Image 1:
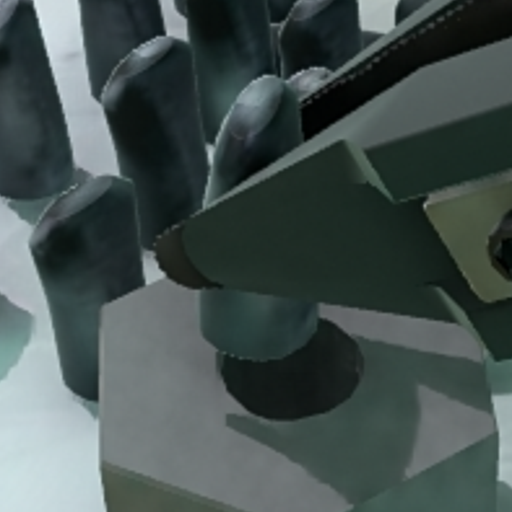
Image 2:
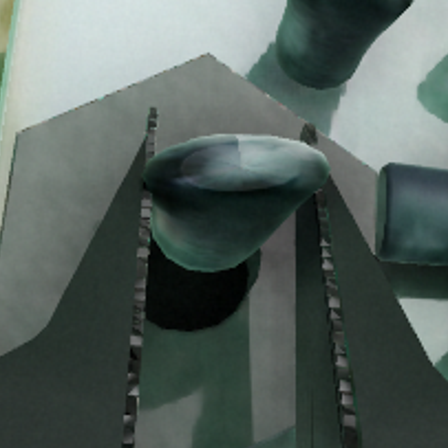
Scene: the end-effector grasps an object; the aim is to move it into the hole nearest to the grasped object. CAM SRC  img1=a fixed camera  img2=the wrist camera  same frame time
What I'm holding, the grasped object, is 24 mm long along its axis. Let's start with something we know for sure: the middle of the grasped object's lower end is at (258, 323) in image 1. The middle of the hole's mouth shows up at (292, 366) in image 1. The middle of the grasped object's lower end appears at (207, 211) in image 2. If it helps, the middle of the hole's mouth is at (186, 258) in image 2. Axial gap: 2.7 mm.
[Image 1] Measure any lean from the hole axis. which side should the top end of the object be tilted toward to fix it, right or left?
left
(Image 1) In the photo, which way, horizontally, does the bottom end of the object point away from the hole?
Left
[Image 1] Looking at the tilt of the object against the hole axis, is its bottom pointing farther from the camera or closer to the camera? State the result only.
closer
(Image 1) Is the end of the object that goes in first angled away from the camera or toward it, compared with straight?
toward
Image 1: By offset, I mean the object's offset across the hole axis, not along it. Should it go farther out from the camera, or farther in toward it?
Farther in toward the camera, 3.2 mm.
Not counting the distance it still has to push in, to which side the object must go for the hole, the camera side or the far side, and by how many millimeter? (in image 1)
To the camera side, 3.2 mm.
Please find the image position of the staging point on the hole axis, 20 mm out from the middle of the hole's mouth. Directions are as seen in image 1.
(282, 201)
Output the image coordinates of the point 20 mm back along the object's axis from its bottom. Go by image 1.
(257, 149)
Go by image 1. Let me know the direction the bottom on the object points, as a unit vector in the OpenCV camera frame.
[-0.01, 0.75, 0.66]
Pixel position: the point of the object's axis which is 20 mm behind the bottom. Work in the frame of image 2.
(232, 178)
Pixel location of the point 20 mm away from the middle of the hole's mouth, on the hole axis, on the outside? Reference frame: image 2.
(195, 225)
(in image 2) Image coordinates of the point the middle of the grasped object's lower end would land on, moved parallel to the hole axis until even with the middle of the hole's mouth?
(205, 216)
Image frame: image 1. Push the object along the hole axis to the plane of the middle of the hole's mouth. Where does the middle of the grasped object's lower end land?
(259, 343)
